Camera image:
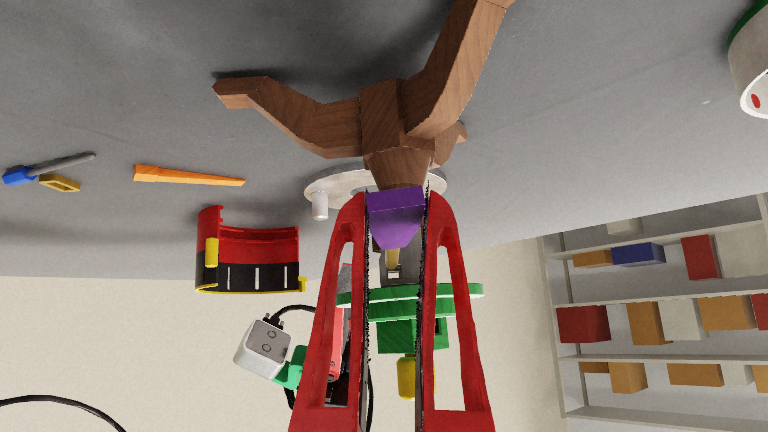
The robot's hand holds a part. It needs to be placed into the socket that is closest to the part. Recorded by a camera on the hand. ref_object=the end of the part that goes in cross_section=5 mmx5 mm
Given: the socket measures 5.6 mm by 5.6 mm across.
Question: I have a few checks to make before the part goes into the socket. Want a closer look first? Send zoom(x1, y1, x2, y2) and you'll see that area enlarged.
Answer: zoom(340, 190, 440, 290)
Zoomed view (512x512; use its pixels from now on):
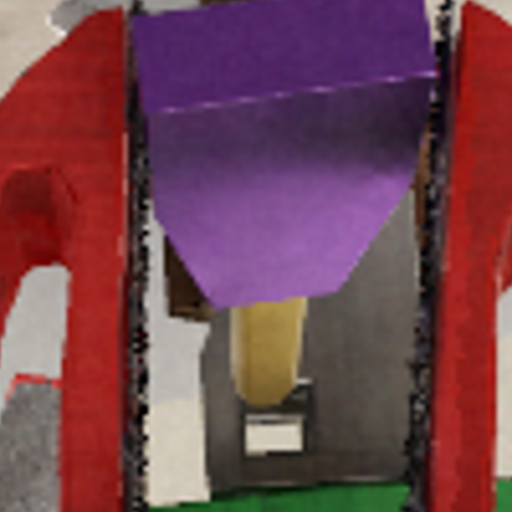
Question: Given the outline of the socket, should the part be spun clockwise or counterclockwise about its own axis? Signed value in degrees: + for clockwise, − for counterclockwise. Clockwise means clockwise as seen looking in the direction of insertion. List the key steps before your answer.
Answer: Across its leading end, its midline runs from [239, 382] to [285, 375]
Matched to the socket, that would run from [239, 380] to [285, 377]
So it's rolled about 5° counterclockwise
Final answer: 5
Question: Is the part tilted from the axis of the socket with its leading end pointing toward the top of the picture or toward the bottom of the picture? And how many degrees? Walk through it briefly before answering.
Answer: Leading end at [262, 378]
50 mm back along its center line: [274, 187]
If it were straight, that would be at [271, 274]
The difference has a component of 87.7 px toward the top of the picture
At about 15.6 px/mm, that's 87.7 / 15.6 = 5.6 mm
Its back end leans asin(5.6 / 50) = 6° that way, so its leading end points toward the bottom of the picture
Final answer: down, 6°
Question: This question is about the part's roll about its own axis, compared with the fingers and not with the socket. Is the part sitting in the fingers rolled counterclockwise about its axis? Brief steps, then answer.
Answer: Across its leading end, its midline runs from [239, 382] to [285, 375]
Square in the fingers, that would run from [239, 378] to [285, 379]
So it's rolled about 10° counterclockwise
Final answer: yes
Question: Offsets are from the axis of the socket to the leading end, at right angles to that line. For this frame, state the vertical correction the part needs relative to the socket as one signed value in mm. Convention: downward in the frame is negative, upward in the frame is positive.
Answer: -2.1 mm
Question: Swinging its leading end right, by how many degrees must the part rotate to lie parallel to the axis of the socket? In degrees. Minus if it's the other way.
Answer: 0
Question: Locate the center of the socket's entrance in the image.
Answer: [277, 418]
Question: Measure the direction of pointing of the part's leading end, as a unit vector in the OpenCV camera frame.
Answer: [0.00, 0.34, 0.94]
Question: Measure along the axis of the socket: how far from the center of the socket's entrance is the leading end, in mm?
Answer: Hard to tell when looking along the axis: roughly 5 to 26 mm. A look from the side would settle it.
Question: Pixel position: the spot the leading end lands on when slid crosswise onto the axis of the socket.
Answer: [279, 404]
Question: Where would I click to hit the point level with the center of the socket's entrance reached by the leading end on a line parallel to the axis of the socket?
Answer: [260, 394]
